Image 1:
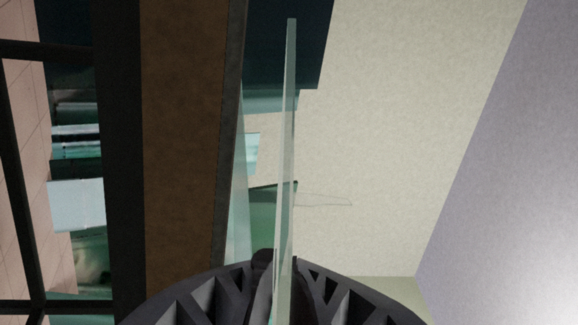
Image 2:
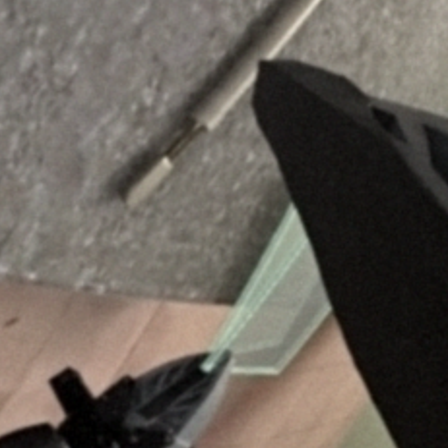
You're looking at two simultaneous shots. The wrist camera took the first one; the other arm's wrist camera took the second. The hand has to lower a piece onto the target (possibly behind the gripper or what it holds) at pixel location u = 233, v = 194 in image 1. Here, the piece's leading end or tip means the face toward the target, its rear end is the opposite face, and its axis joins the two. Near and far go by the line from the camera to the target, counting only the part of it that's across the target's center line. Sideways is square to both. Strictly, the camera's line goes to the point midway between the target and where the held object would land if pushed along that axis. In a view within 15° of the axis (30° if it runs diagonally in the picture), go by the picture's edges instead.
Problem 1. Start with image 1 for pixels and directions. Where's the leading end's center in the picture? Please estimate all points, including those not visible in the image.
(280, 195)
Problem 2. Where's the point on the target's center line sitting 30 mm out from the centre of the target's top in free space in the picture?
(304, 197)
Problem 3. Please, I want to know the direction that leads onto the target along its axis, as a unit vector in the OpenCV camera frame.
[-0.98, -0.05, -0.18]
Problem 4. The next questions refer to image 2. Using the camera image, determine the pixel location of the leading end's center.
(306, 285)
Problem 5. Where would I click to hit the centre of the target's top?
(298, 261)
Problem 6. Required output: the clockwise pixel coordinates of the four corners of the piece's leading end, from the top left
(340, 181), (405, 198), (275, 370), (197, 369)
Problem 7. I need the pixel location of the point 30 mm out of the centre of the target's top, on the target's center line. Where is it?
(331, 282)
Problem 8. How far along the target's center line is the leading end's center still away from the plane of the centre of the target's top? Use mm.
17.6 mm
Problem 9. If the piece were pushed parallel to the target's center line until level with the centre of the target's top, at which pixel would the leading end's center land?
(287, 272)
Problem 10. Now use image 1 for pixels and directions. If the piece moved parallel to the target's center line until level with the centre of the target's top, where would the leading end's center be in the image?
(235, 193)
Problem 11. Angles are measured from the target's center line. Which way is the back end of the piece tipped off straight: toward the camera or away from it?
The back end is tipped toward the camera.
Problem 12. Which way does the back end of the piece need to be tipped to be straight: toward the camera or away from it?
The back end needs to be tipped away from the camera.
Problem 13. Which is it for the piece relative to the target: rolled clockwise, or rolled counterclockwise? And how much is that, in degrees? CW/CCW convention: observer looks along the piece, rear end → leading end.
Clockwise, 3 deg
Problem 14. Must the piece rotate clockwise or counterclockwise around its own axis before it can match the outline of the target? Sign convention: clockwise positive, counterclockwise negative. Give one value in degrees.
-3
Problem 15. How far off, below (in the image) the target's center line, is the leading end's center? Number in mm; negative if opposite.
-0.5
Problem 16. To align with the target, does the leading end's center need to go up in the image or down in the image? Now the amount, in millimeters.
Down, 0.5 mm
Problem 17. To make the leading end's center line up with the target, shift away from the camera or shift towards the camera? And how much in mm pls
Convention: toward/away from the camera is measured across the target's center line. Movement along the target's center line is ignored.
Away, 11.7 mm
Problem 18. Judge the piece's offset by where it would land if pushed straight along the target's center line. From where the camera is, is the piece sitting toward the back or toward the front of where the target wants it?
front
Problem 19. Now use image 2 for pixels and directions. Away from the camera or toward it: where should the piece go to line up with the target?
Away from it
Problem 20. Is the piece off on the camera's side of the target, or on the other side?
the camera's side
